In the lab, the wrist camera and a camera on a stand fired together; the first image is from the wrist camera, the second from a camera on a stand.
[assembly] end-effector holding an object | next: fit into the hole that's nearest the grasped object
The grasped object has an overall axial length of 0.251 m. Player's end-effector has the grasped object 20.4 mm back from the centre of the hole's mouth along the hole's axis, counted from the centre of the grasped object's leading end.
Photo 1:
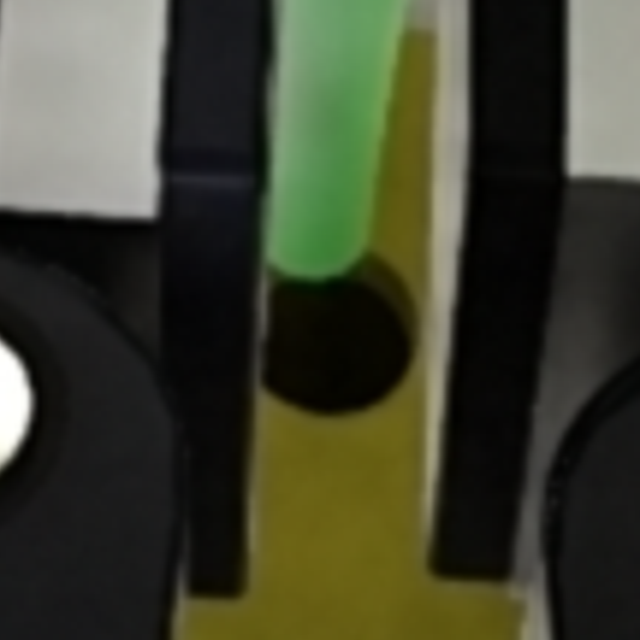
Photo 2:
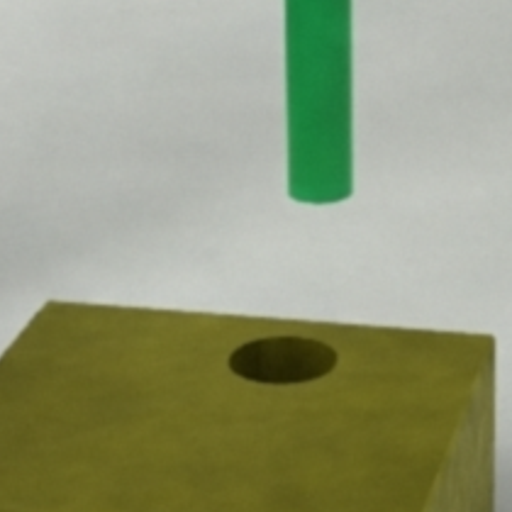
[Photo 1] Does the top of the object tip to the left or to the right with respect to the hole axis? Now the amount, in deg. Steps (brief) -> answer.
Lower end at (311, 223)
50 mm back along its center line: (328, 98)
If it were straight, that would be at (320, 99)
The difference has a component of 8.2 px to the right
At about 17.12 px/mm, that's 8.2 / 17.12 = 0.5 mm
Its top leans asin(0.5 / 50) = 1° that way, so its lower end points to the left
Answer: Right, 1 degree
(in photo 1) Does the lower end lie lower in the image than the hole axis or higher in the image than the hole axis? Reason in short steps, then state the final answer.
Lower end at (311, 223), hole at (328, 327)
Gap along the axis ≈ 20.4 mm
Pushed straight in, it lands at (308, 264)
Its miss has a component of 63.2 px toward the top of the picture
Scale that way ≈ 13.8 px/mm
Offset = 63.2 / 13.8 = 4.6 mm
Answer: Higher
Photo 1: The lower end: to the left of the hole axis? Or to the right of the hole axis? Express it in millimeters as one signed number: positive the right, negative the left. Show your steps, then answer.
Lower end at (311, 223), hole at (328, 327)
Gap along the axis ≈ 20.4 mm
Pushed straight in, it lands at (308, 264)
Its miss has a component of 18.2 px to the left
Scale that way ≈ 13.63 px/mm
Offset = 18.2 / 13.63 = 1.3 mm
Answer: -1.3
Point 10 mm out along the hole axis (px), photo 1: (330, 309)
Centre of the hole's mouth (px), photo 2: (283, 359)
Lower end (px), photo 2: (320, 191)
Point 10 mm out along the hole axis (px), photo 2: (281, 280)
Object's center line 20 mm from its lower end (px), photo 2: (317, 21)
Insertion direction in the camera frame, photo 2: [0.03, 0.93, 0.36]
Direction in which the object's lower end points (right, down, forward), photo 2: [0.03, 0.93, 0.37]
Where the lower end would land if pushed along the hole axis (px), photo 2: (323, 355)
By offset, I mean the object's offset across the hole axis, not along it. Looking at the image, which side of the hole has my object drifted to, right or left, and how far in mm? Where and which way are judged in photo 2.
Right, 4.7 mm
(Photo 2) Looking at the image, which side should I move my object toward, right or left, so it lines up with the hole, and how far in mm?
Left, 4.7 mm
